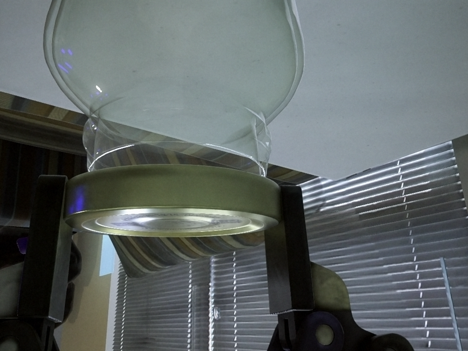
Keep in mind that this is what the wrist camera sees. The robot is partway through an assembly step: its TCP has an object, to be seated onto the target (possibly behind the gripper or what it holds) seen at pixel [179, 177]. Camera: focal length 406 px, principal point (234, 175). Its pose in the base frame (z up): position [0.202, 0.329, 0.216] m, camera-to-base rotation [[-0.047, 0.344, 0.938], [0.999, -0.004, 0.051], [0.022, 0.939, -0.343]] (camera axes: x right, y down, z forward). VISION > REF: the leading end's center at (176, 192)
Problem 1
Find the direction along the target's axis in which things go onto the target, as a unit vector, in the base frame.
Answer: [0.00, 0.00, -1.00]
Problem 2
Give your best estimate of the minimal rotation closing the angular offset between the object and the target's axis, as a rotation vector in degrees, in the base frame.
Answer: [0, -5, 0]
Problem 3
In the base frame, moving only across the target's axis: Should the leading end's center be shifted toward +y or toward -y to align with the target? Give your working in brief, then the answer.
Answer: Move to the right ≈ 0.9 mm, along [0.09, 1.00, 0.00]
Move further from the camera ≈ 0.1 mm, along [1.00, -0.09, 0.00]
y: 0.9 × 1.0 + 0.1 × -0.09 = 0.9 mm
Final answer: +y
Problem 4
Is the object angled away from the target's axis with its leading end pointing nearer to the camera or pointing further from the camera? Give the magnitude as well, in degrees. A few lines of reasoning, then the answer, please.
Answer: Leading end at (176, 192)
10 mm back along its center line: (175, 223)
If it were straight, that would be at (175, 223)
The difference has a component of 0.7 px further from the camera
At about 0.75 px/mm, that's 0.7 / 0.75 = 0.9 mm
Its back end leans asin(0.9 / 10) = 5° that way, so its leading end points nearer to the camera
Final answer: 5° nearer
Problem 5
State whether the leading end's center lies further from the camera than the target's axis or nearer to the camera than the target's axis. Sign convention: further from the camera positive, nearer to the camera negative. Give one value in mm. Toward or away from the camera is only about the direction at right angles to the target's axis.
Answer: -0.1
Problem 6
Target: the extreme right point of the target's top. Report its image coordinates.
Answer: (266, 179)
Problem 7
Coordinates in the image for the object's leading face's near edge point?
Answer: (176, 163)
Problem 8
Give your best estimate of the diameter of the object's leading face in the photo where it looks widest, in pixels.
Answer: 216
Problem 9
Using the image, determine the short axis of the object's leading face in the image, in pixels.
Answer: 47
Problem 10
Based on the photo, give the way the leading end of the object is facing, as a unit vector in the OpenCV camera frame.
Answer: [-0.02, -0.97, 0.25]
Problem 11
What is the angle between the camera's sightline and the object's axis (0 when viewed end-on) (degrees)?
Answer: 78
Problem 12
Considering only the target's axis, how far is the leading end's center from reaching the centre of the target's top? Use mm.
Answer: 5.1 mm
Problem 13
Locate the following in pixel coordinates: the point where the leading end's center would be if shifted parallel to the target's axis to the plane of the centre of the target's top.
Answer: (176, 177)
